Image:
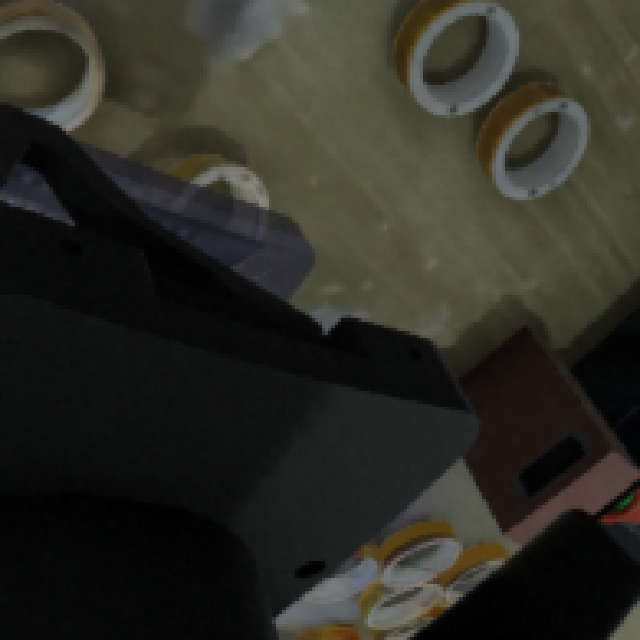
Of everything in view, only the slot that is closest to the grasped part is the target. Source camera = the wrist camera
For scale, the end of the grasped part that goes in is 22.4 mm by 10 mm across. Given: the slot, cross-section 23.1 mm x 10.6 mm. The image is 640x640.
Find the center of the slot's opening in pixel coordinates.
(551, 465)
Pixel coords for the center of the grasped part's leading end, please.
(295, 271)
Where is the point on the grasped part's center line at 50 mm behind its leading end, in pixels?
(112, 212)
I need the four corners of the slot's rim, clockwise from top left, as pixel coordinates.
(516, 475), (572, 432), (586, 453), (529, 498)
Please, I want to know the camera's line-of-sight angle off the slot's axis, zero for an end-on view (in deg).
31°
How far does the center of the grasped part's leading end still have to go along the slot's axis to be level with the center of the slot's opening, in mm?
148.4 mm
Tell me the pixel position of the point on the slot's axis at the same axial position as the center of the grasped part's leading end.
(294, 270)
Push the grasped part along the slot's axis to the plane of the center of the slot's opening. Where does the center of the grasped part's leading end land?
(551, 465)
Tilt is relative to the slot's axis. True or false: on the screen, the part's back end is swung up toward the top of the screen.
False
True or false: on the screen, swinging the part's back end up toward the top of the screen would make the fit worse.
False
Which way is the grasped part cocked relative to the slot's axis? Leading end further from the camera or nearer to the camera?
Nearer
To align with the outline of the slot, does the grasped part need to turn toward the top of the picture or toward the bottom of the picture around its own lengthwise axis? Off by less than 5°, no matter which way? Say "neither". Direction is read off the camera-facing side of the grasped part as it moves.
neither
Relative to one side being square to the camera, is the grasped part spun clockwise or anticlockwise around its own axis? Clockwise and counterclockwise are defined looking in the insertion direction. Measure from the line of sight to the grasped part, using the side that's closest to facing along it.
Clockwise
